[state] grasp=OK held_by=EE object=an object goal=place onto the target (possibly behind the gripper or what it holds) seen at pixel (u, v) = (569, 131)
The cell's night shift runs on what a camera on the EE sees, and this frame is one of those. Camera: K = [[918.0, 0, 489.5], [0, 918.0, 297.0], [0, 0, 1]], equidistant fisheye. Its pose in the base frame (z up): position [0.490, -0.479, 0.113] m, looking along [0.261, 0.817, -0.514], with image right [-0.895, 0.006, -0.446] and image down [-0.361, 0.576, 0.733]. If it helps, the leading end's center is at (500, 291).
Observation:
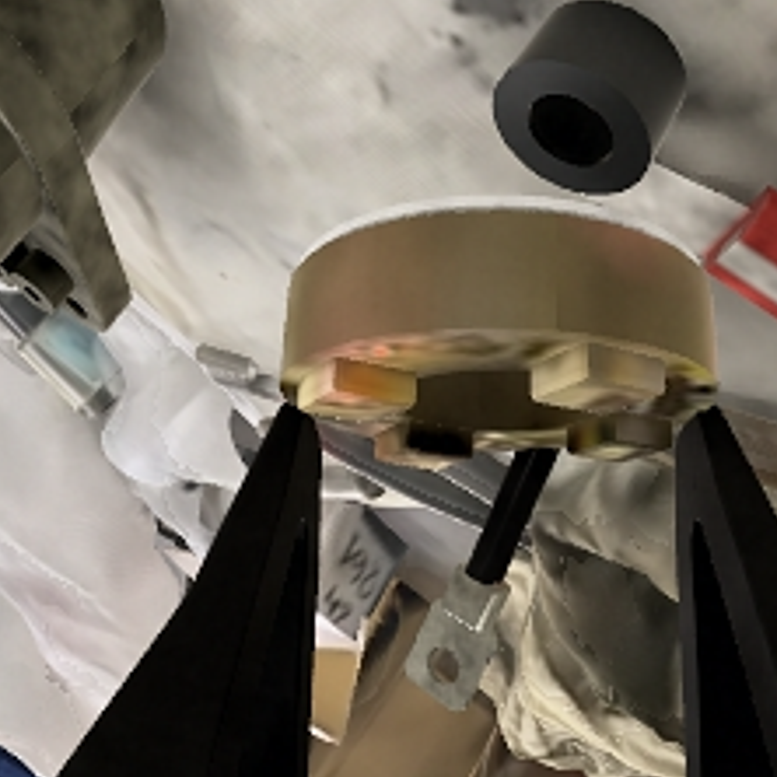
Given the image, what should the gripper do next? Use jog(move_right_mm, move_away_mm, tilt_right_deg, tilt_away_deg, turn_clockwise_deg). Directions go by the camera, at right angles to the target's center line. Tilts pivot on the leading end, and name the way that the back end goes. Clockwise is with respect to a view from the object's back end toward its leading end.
jog(-3.4, 1.2, -28, -5, 0)
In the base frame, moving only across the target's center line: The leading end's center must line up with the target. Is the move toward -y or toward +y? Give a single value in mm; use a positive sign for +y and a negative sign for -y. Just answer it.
0.1
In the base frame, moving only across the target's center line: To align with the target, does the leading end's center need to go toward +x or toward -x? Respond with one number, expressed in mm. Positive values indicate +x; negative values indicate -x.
3.6
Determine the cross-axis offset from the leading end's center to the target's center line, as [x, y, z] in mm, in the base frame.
[3.6, 0.1, 0.0]
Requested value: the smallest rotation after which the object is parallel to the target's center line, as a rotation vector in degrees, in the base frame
[13, 25, 0]
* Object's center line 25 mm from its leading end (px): (498, 483)
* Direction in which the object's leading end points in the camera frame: [0.01, -0.93, 0.38]
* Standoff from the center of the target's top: 31.0 mm
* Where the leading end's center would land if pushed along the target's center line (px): (592, 138)
